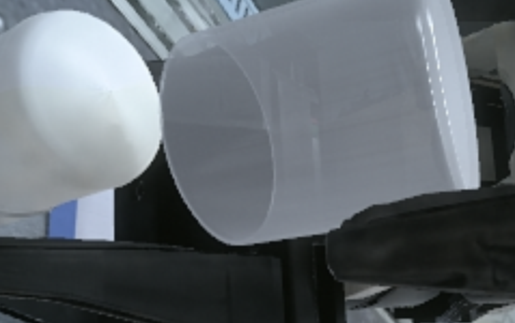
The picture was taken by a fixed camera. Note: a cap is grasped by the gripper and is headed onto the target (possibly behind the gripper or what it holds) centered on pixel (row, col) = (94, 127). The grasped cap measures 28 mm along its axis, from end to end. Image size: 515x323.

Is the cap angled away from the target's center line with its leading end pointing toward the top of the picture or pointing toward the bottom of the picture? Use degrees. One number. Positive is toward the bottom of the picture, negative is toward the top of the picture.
0
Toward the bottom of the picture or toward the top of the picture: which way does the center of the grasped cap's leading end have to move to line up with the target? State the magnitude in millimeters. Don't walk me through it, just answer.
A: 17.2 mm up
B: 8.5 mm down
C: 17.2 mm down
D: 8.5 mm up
D
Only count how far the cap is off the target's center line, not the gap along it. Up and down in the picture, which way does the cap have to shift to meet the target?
Up
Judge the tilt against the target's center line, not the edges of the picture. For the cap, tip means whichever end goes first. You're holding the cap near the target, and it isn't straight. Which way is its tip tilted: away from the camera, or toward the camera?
toward
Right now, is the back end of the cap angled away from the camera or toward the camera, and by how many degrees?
Away from the camera, 2 degrees
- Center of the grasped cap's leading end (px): [226, 141]
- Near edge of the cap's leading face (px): [167, 163]
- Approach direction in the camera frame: [-0.91, 0.13, 0.41]
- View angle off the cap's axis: 60 degrees
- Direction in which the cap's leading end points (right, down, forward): [-0.92, 0.14, 0.38]
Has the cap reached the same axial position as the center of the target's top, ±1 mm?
No
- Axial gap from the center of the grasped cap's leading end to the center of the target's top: 13.8 mm
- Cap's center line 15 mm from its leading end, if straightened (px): [340, 115]
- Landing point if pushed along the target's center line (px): [137, 160]
